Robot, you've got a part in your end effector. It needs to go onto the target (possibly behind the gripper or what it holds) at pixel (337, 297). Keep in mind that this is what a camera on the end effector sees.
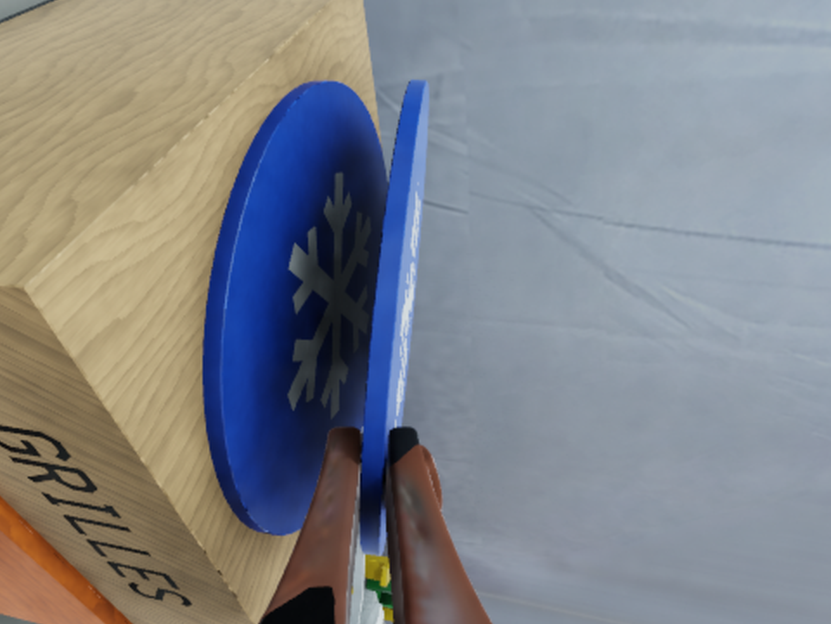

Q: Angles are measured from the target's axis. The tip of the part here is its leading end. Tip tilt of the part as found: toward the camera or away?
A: As found, the tip is tilted 10° toward the camera.
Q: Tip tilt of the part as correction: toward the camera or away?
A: As correction, the tip should be tilted 10° away from the camera.
